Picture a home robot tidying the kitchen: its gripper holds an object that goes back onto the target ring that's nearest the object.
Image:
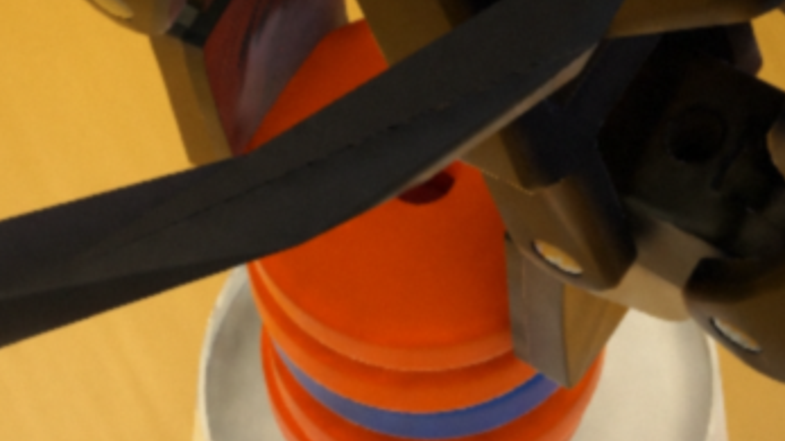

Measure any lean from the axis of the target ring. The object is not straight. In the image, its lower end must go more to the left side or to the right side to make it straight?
left
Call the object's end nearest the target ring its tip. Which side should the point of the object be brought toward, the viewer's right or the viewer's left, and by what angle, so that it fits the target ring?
The viewer's left, 2°
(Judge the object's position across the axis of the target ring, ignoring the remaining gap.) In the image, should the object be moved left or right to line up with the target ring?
Left
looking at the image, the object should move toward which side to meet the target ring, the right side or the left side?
the left side
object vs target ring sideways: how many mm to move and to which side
0.7 mm, left
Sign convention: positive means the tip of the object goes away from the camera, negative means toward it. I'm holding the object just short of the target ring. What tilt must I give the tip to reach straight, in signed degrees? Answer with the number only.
-4
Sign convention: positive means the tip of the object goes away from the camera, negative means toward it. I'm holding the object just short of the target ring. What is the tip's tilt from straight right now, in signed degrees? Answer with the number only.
4
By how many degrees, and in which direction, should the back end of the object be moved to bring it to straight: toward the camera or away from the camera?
4°, away from the camera
